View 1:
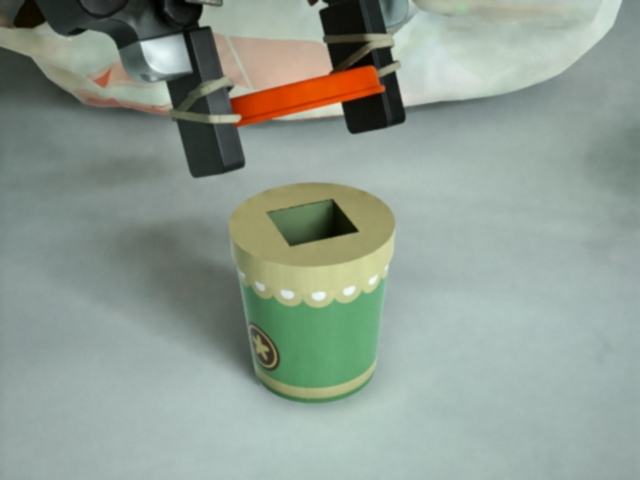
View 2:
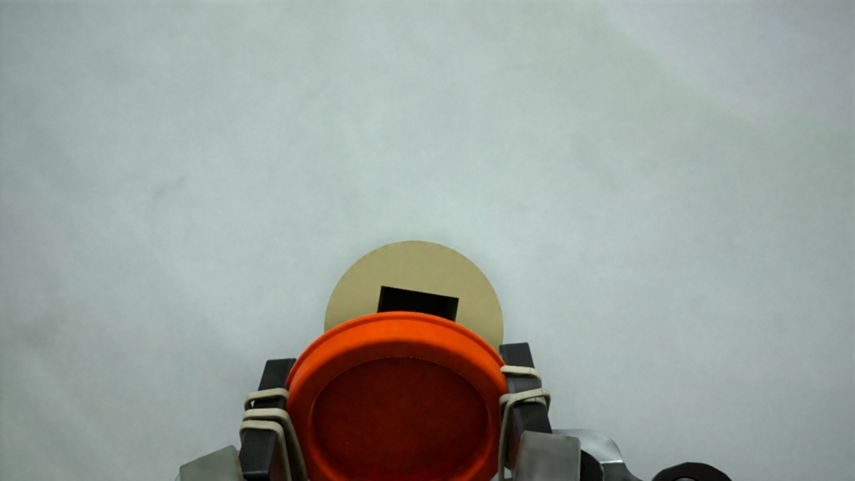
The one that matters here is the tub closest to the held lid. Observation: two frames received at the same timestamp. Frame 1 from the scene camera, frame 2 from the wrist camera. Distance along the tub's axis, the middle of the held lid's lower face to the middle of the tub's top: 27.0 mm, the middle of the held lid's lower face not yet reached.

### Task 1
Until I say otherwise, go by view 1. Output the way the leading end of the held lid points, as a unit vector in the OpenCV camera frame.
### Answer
[0.23, 0.96, 0.13]
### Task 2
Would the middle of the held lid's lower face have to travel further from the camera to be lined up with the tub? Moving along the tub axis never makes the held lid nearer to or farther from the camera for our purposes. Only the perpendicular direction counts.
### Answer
no
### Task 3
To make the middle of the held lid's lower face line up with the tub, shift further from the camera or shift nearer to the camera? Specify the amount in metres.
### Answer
nearer, 0.0141 m
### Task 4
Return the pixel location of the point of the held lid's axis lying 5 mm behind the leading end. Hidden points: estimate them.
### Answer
(289, 95)
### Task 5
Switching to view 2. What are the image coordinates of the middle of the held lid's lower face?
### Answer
(400, 410)
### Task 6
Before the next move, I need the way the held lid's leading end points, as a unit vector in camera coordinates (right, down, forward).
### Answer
[-0.01, -0.45, 0.89]
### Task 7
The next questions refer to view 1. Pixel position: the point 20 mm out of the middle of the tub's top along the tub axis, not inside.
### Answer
(310, 157)
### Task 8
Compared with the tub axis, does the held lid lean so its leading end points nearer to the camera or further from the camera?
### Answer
nearer
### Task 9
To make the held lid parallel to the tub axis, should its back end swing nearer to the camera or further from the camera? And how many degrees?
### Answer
nearer, 24 degrees
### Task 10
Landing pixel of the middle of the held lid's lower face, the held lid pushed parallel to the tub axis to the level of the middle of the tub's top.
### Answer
(296, 197)
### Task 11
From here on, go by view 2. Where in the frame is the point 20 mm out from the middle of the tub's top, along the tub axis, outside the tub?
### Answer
(414, 341)
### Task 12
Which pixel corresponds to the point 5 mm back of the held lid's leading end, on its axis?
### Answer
(400, 425)
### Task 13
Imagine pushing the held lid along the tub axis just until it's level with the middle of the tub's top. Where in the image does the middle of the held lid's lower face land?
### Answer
(401, 386)
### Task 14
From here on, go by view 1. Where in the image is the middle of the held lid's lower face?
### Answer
(294, 112)
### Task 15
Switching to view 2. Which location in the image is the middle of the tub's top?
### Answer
(414, 330)
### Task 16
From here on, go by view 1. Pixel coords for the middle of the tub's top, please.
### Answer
(311, 221)
